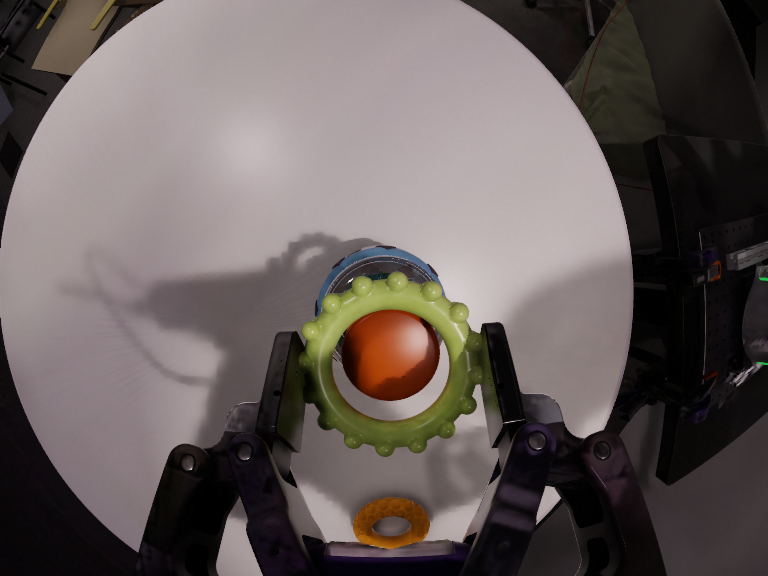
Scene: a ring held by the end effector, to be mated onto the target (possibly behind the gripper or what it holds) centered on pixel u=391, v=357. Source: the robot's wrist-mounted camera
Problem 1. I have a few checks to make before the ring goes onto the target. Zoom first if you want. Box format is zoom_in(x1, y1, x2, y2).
zoom_in(320, 250, 570, 500)
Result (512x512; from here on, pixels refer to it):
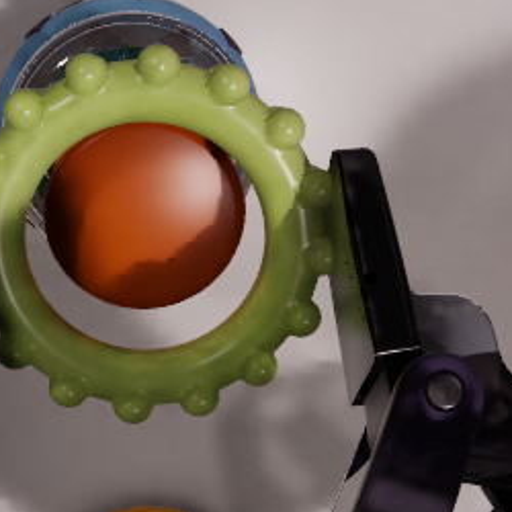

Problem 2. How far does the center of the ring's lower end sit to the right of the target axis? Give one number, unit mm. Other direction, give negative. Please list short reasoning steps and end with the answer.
Leading end at (145, 231), target at (145, 219)
Gap along the axis ≈ 8.0 mm
Pushed straight on, it lands at (143, 219)
Its miss has a component of 2.3 px to the left
Scale that way ≈ 5.17 px/mm
Offset = 2.3 / 5.17 = 0.4 mm
Answer: -0.4

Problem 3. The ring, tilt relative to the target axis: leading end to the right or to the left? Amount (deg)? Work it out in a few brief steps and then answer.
Leading end at (145, 231)
10 mm back along its center line: (145, 246)
If it were straight, that would be at (148, 247)
The difference has a component of 3.4 px to the left
At about 5.92 px/mm, that's 3.4 / 5.92 = 0.6 mm
Its back end leans asin(0.6 / 10) = 3° that way, so its leading end points to the right
Answer: 3 degrees right

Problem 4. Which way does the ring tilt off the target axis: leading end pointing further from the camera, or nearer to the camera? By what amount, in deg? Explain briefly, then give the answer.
If it were straight, the ring would be seen about 17° from end-on
It's seen about 15° from end-on
Its back end leans 17 - 15 = 2° nearer to the camera, so its leading end points further from the camera
Answer: 2 degrees further

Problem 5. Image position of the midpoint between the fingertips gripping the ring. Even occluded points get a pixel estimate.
(141, 161)

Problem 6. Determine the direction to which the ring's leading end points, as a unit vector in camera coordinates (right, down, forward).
[0.03, -0.04, 1.00]

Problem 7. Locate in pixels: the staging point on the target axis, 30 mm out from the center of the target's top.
(156, 270)

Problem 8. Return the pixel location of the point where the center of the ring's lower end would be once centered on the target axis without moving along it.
(148, 230)
